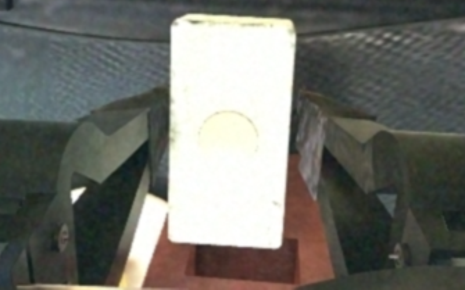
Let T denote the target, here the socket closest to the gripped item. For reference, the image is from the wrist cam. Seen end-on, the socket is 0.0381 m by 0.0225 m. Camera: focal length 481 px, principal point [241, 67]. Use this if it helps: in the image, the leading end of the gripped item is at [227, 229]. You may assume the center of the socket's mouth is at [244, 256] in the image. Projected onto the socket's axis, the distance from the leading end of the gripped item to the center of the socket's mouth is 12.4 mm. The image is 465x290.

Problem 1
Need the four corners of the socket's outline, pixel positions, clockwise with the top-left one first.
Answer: [195, 230], [297, 238], [300, 285], [184, 275]
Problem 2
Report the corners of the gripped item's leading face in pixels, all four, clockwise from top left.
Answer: [180, 210], [280, 217], [281, 250], [167, 242]
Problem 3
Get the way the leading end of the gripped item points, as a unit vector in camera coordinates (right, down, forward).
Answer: [-0.03, 0.98, 0.19]
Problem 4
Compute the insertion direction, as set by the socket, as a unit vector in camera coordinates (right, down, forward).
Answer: [-0.04, 0.94, 0.33]
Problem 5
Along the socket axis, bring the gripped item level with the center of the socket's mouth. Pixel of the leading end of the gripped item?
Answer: [226, 259]
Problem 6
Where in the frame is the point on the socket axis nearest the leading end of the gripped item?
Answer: [245, 226]
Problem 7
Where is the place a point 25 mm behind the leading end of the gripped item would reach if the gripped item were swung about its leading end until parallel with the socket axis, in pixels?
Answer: [229, 163]
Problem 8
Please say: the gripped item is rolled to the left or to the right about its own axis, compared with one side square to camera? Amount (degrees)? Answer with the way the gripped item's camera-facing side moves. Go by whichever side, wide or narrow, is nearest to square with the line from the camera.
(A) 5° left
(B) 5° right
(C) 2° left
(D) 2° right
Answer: A
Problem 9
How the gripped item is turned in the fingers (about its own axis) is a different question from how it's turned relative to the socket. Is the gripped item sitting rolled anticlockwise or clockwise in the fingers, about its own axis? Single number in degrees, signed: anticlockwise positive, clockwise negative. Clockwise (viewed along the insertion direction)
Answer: -4
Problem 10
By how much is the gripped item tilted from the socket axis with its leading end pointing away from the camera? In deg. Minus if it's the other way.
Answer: -8
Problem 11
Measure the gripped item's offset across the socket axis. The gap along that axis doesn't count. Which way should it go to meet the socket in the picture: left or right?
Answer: Right
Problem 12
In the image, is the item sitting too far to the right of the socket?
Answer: No
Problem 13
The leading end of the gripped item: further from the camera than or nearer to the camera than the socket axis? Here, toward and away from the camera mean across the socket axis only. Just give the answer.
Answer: Nearer
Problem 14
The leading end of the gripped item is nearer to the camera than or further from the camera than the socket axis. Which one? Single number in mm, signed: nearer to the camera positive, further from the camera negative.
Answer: 2
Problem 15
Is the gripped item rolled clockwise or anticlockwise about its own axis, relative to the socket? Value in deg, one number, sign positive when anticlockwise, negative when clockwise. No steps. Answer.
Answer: 0
